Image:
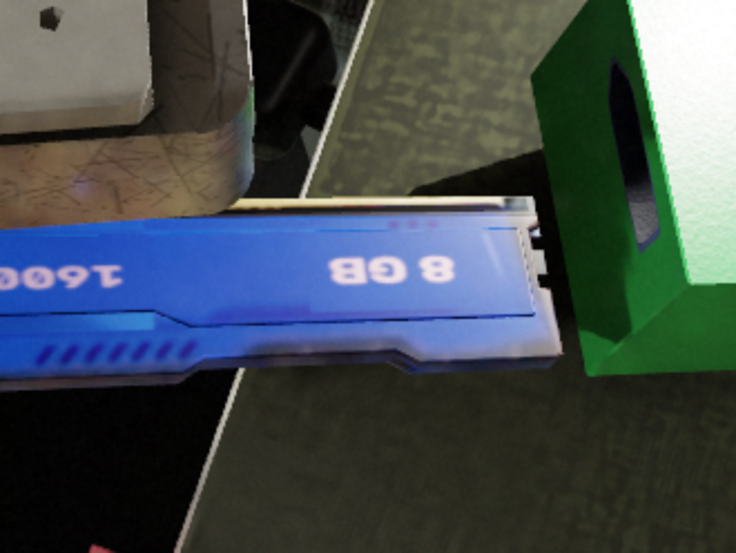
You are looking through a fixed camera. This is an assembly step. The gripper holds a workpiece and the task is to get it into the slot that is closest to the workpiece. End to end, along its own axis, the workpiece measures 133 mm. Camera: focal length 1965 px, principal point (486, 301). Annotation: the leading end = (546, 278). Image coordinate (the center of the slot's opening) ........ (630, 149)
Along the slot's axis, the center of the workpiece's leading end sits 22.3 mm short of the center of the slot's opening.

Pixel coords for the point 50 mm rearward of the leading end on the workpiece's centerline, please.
(285, 284)
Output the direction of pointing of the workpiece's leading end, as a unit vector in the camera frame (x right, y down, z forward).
[0.93, -0.03, 0.37]
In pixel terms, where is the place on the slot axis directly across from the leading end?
(525, 148)
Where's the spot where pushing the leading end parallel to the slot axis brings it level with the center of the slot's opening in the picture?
(654, 276)
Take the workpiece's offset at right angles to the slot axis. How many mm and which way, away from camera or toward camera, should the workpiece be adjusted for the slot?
10 mm away from the camera.
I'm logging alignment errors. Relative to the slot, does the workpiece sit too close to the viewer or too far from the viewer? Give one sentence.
It sits too close to the viewer.
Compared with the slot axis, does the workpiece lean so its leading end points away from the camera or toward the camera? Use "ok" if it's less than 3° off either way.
ok
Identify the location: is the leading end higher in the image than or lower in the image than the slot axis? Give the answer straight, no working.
lower
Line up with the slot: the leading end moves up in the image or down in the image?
up
